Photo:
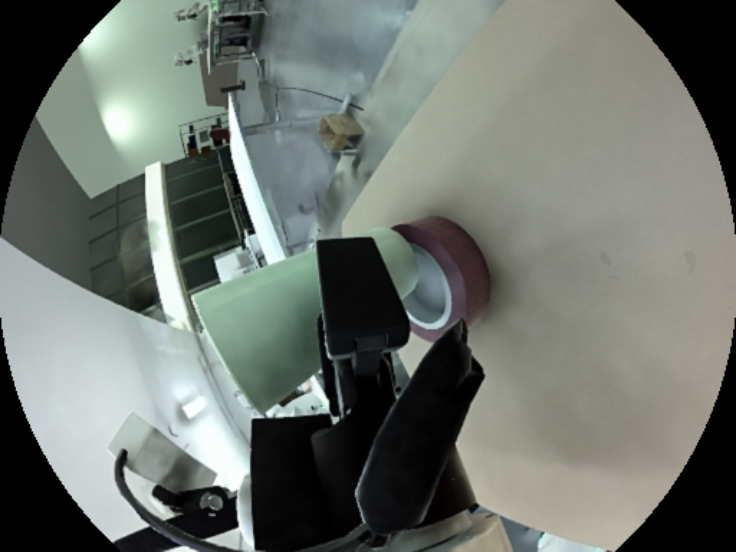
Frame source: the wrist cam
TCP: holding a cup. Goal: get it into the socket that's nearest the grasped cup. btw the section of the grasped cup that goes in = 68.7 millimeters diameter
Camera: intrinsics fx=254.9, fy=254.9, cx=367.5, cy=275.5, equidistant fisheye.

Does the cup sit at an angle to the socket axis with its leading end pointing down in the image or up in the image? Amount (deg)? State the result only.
6° up

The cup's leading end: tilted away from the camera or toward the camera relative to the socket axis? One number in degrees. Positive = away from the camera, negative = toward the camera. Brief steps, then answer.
If it were straight, the cup would be seen about 57° from end-on
It's seen about 49° from end-on
Its tail end leans 57 - 49 = 8° toward the camera, so its leading end points away from the camera
Answer: 8

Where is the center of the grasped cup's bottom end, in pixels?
[390, 261]

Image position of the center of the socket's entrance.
[415, 287]

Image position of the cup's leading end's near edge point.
[413, 248]

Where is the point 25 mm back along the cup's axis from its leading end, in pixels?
[371, 272]

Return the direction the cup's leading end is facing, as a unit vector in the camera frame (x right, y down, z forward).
[0.71, -0.41, 0.58]

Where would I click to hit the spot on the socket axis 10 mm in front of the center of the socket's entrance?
[407, 291]

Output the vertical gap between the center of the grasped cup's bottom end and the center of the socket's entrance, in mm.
9.4

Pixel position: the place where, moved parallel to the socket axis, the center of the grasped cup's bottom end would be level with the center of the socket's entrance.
[398, 258]

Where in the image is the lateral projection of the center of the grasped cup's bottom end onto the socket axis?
[407, 291]
